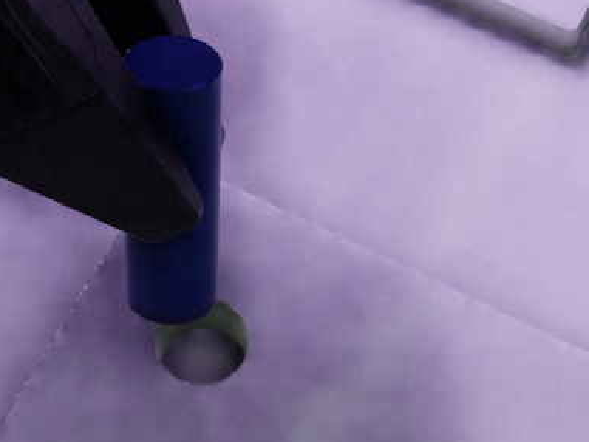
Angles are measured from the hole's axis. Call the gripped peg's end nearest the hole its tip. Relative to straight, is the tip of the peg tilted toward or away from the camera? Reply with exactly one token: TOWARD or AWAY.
TOWARD
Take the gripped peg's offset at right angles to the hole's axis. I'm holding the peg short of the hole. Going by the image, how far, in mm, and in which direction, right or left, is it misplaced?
4.7 mm, left
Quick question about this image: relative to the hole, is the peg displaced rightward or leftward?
It's displaced leftward.
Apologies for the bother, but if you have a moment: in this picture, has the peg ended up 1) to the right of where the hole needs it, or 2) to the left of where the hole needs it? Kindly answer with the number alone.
2
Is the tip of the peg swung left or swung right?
It's swung left.
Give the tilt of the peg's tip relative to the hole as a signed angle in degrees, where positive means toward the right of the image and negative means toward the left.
-3°
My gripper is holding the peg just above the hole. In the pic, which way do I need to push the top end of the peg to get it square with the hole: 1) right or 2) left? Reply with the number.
2
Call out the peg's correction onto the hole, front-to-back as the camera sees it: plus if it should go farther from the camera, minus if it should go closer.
-2.1 mm
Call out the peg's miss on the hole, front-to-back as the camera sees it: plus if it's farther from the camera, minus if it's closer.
+2.1 mm
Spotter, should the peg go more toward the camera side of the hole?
Yes
